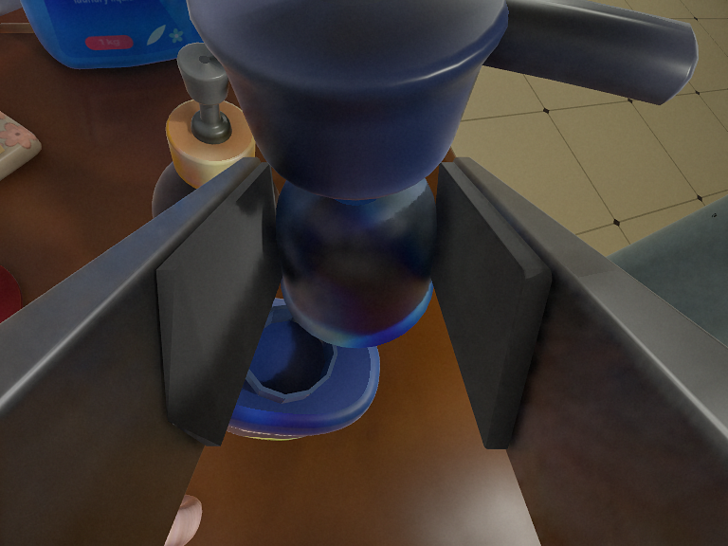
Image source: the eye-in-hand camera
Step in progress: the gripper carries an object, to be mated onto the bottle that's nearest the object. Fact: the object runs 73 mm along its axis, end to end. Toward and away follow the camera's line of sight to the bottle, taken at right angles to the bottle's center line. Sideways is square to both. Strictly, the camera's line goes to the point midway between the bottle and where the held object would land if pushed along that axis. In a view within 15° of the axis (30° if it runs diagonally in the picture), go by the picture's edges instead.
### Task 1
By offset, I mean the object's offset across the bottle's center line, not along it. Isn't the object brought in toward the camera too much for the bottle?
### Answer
No

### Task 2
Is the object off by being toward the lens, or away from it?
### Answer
Away from the lens, 17.7 mm.
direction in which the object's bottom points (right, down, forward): [-0.01, 0.43, 0.90]
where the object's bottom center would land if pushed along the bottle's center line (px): (330, 314)
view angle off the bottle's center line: 13°
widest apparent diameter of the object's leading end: 154 px
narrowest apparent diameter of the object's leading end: 138 px
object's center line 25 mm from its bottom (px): (356, 221)
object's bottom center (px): (357, 272)
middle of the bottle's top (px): (291, 348)
